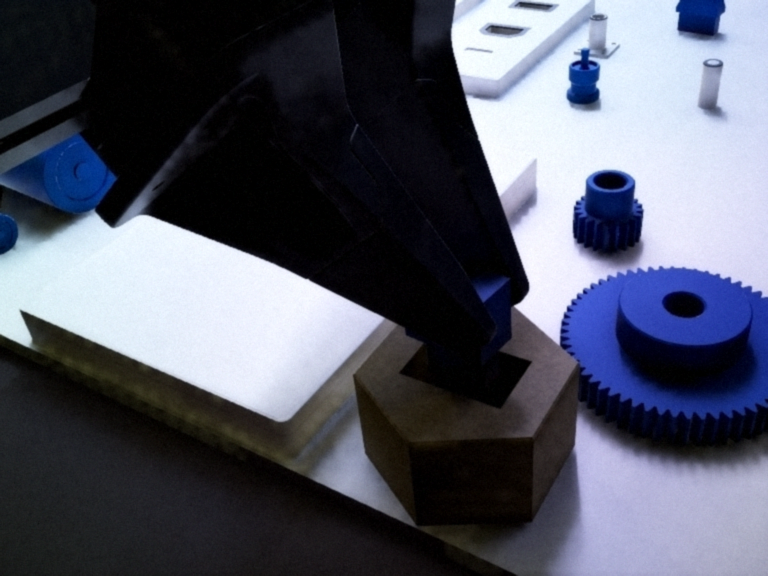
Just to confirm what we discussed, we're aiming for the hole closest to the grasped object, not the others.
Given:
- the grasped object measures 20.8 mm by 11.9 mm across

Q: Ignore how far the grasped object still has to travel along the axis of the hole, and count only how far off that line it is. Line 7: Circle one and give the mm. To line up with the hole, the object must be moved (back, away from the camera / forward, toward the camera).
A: Back, away from the camera, 2 mm

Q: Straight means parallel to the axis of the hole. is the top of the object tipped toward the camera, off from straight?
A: no

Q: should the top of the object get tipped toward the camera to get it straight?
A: yes

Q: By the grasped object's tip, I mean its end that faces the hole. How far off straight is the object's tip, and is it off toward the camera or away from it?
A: 2°, toward the camera

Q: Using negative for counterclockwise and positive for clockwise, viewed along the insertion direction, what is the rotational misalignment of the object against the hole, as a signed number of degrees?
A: +8°

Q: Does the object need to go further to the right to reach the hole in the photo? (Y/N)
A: Y
